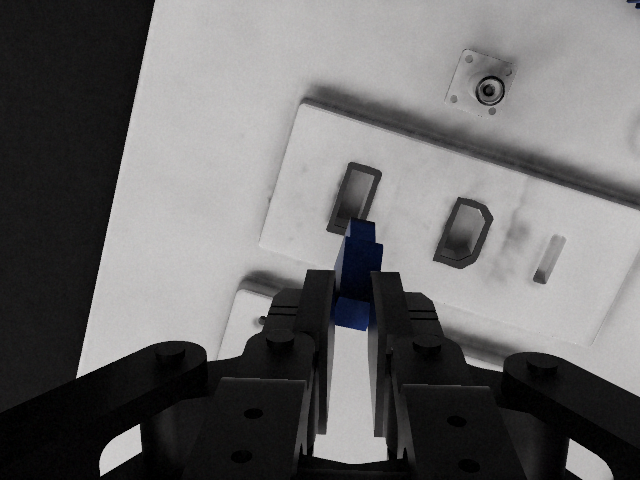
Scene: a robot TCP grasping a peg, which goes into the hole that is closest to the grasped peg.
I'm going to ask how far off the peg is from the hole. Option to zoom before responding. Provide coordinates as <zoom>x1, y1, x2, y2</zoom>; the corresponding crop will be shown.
<zoom>200, 120, 460, 380</zoom>
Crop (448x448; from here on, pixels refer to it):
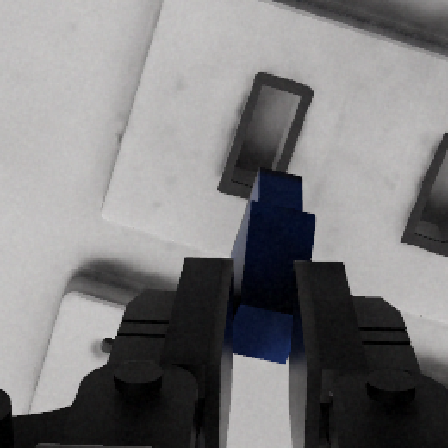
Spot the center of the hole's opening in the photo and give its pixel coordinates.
(265,139)
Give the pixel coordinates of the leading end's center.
(265,216)
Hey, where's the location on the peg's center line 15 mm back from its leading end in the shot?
(263,281)
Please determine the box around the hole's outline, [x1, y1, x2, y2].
[229, 83, 302, 193]
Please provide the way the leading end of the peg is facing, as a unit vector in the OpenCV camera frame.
[0.05, -0.63, 0.78]
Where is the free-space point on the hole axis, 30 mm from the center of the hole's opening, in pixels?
(266,192)
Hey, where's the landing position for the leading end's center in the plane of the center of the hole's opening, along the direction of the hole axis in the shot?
(264,155)
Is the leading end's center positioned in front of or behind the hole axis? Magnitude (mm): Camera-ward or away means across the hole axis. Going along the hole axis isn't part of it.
3 mm behind
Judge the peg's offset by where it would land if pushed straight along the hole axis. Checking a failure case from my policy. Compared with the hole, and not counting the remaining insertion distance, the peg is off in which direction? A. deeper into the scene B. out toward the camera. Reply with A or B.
A
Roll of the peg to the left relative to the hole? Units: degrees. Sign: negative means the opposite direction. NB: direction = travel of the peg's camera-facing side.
2.9
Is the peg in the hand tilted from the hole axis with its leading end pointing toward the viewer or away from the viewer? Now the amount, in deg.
19.2° toward
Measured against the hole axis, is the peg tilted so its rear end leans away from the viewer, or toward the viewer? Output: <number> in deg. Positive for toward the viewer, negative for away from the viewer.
-19.2
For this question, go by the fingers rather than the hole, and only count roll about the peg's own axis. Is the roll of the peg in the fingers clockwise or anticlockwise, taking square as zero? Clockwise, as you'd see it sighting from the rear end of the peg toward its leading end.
clockwise
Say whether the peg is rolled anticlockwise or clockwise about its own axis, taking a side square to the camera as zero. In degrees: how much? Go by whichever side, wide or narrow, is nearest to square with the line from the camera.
14.4° clockwise
